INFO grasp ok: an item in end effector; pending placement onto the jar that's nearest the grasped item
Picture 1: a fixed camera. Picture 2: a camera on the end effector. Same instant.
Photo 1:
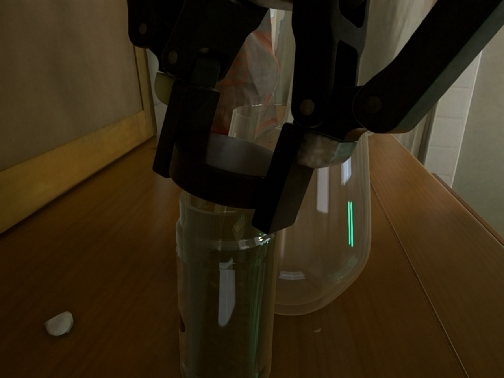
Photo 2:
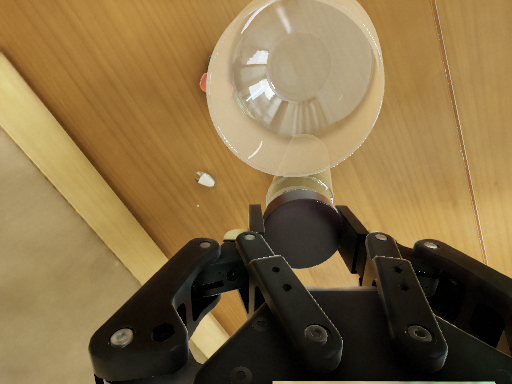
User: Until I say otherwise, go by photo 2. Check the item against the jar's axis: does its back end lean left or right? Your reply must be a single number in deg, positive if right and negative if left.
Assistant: +11

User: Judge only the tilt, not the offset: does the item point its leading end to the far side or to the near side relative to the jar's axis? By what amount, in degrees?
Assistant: 5° to the far side

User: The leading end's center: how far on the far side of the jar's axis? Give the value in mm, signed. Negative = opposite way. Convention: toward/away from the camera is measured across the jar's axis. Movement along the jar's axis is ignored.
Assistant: +2.3

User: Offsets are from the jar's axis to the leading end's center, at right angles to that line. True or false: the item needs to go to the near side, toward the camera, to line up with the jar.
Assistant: True
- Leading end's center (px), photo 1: (226,181)
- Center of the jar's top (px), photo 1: (229,195)
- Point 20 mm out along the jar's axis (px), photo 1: (229,146)
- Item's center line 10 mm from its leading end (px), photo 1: (232,157)
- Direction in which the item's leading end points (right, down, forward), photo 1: [-0.25, 0.90, 0.37]
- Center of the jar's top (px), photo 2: (298,214)
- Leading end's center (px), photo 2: (298,224)
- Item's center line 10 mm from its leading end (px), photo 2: (301,234)
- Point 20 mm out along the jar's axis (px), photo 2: (296,236)
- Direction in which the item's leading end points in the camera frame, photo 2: [-0.03, -0.42, 0.91]
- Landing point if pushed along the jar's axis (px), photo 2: (299,218)
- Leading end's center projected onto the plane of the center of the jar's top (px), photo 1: (226,197)
